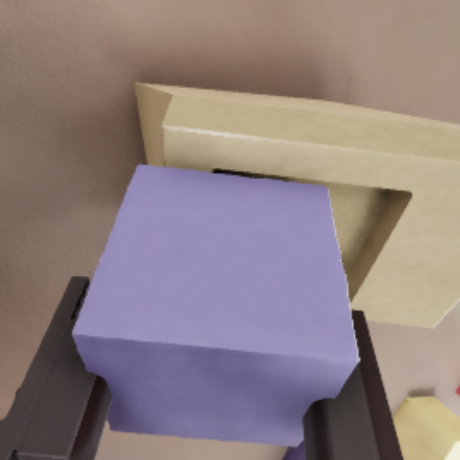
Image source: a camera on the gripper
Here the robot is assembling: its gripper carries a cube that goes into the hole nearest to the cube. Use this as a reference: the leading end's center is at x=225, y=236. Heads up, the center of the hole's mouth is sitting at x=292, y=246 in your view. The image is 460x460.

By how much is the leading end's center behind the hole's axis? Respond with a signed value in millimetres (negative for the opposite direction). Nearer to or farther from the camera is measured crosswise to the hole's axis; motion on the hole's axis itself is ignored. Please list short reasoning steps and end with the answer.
Leading end at x=225, y=236, hole at x=292, y=246
Gap along the axis ≈ 1.6 mm
Pushed straight in, it lands at x=225, y=233
Its miss has a component of 11.6 px toward the viewer
Scale that way ≈ 1.88 px/mm
Offset = 11.6 / 1.88 = 6.2 mm
Answer: -6.2
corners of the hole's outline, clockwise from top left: x=211, y=167, x=415, y=192, x=350, y=303, x=201, y=286
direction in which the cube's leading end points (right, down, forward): [0.07, -0.71, 0.70]
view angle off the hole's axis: 47°
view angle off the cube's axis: 46°
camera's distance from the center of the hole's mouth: 14.5 cm
